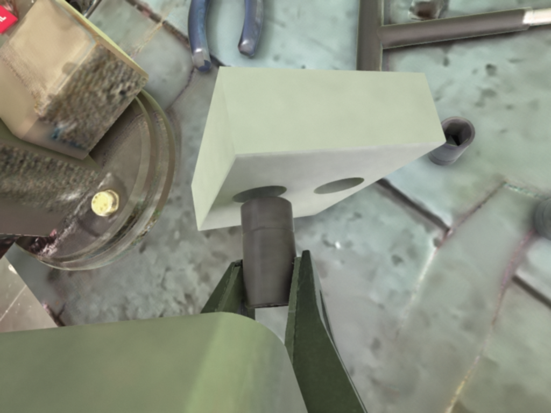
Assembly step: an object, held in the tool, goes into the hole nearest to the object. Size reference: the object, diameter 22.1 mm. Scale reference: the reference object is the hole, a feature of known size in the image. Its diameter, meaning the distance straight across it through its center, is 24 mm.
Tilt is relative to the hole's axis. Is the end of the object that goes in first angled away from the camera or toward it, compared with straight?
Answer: away

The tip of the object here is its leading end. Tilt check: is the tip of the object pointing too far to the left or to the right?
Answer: right

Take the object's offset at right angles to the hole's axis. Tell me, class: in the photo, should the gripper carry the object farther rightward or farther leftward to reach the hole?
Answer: It should carry it farther leftward.
